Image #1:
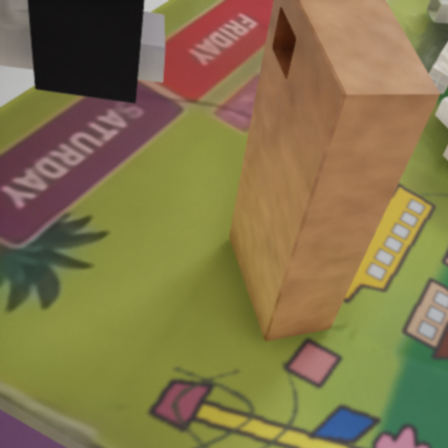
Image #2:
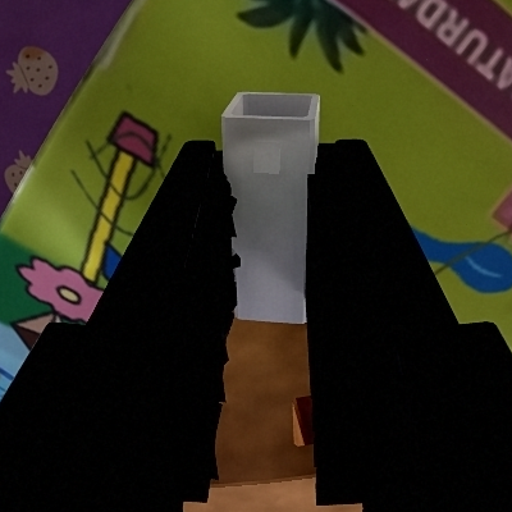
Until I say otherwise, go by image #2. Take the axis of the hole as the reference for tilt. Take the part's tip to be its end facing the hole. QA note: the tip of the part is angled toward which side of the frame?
Left
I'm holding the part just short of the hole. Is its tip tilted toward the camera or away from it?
Away from the camera.
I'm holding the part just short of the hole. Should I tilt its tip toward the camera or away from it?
Toward the camera.
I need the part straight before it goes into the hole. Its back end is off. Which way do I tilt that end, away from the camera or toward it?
Away from the camera.
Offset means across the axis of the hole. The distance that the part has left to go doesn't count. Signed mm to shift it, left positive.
-3.2 mm
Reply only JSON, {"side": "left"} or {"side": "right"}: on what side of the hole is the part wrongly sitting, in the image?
{"side": "left"}
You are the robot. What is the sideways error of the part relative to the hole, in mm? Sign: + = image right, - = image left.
-3.2 mm
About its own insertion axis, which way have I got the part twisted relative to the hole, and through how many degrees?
Clockwise, through 7.8 degrees.
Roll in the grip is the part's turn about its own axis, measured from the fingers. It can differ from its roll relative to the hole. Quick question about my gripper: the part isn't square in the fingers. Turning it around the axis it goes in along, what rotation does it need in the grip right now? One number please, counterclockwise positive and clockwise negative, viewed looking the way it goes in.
6.9°
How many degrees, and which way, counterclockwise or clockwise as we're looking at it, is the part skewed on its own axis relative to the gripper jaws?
6.9 degrees clockwise
